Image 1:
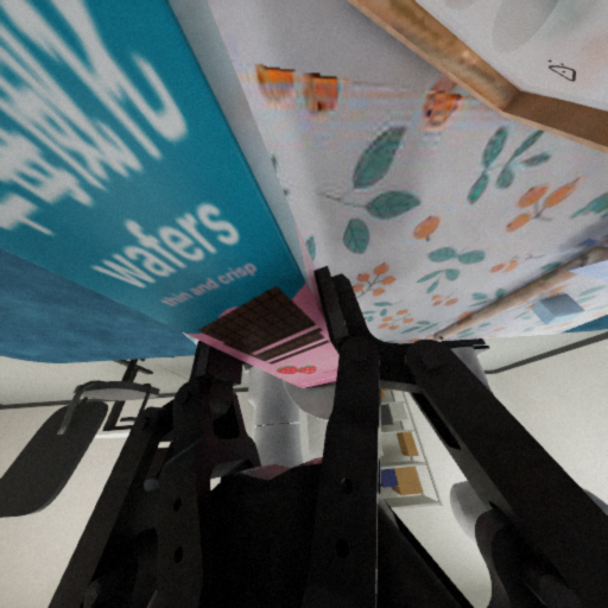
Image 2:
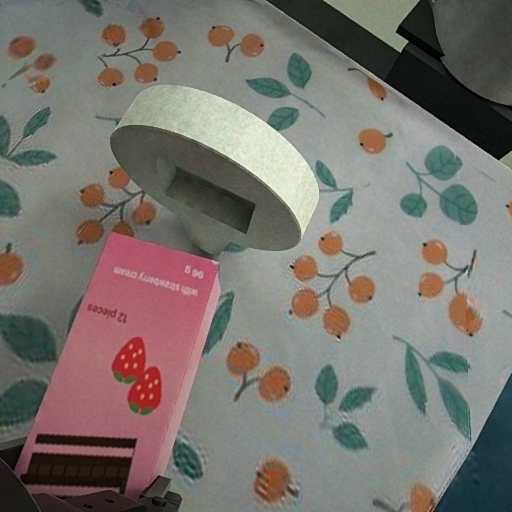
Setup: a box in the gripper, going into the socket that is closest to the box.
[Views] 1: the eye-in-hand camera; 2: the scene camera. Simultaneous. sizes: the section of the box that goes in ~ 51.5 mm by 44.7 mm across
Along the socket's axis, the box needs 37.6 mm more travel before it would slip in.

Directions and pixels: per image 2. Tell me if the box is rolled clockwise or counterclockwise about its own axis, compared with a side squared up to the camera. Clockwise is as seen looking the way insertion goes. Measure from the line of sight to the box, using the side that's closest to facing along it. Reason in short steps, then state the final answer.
Across its leading end, its midline runs from (121, 244) to (222, 273)
Square to the camera, that would run from (120, 240) to (221, 275)
So it's rolled about 13° counterclockwise
Final answer: Counterclockwise
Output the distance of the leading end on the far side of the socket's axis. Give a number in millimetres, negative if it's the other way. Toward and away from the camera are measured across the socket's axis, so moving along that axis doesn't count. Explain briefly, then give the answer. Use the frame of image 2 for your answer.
Image 2: leading end at (171, 258), socket at (204, 198)
Image 1: leading end at (324, 358), socket at (328, 363)
Let g be the gap along the axis, d the offset away from image 2's camera, and s the offset to the right in image 2
s ≈ 0.1 mm
In image 2 it looks 33.4 mm out along the axis: 0.94 g + 0.34 d = 33.4
In image 1 it looks 5.8 mm out along the axis: 0.28 g + 0.91 d + 0.31 s = 5.8
Solving: g = 37.4 mm, d = -5.2 mm
Final answer: -5.2
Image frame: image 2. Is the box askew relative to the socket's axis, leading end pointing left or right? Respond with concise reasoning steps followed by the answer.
Leading end at (171, 258)
50 mm back along its center line: (135, 359)
If it were straight, that would be at (119, 353)
The difference has a component of 17.2 px right
At about 2.23 px/mm, that's 17.2 / 2.23 = 7.7 mm
Its back end leans asin(7.7 / 50) = 9° that way, so its leading end points left
Final answer: Left
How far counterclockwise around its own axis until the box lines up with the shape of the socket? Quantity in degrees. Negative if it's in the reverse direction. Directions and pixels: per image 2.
-5
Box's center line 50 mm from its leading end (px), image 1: (307, 338)
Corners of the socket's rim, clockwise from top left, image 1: (303, 346), (348, 341), (357, 383), (306, 388)
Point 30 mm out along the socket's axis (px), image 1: (326, 355)
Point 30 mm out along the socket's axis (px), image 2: (177, 247)
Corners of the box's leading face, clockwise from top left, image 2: (108, 228), (220, 260), (223, 283), (132, 257)
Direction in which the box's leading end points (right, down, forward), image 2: [0.27, -0.92, 0.29]
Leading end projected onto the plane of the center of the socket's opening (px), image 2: (206, 195)
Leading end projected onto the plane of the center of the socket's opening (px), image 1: (328, 368)
